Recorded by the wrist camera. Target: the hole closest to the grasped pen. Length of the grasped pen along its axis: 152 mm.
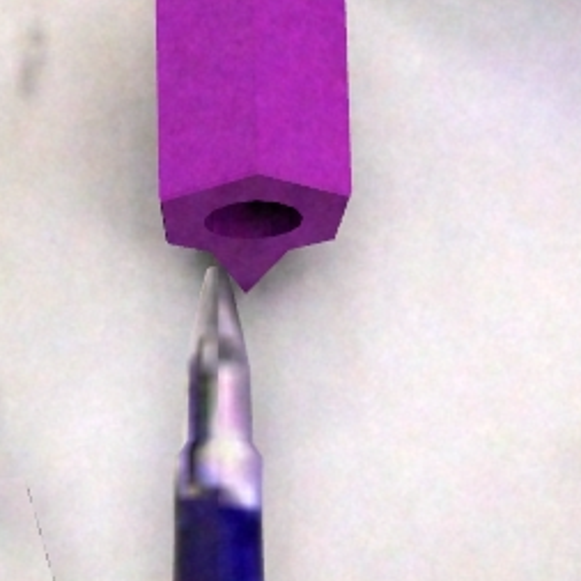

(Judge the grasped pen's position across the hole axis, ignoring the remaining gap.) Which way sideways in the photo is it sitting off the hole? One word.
left

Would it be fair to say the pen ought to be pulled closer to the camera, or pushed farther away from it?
pulled

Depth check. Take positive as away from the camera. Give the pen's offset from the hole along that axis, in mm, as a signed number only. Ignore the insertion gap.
+1.7

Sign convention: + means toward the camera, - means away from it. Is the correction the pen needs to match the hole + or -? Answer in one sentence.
The correction is +.
